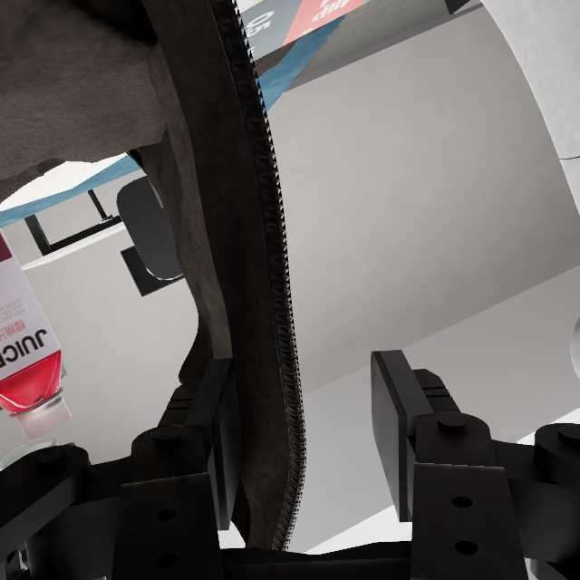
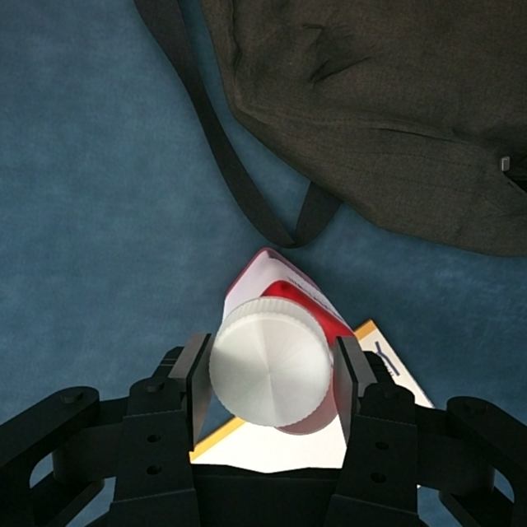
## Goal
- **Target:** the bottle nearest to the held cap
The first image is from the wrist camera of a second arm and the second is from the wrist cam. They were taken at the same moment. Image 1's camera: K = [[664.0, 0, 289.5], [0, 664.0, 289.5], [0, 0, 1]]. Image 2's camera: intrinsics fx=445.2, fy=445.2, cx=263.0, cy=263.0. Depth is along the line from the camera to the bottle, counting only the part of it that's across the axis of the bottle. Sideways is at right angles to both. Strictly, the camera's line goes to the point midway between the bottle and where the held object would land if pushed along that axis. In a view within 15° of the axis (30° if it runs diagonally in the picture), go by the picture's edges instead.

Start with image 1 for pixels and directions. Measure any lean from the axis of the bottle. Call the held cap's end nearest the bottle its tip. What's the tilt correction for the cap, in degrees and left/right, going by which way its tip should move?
3.7° left
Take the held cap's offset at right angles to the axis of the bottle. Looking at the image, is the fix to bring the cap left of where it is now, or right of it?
The fix is to bring it right.
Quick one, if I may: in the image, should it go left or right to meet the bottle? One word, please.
right
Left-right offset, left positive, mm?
20.4 mm
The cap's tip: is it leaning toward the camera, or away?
toward
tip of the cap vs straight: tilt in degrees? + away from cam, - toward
-5.0°
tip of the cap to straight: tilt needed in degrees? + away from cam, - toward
+5.0°
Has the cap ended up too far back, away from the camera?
No
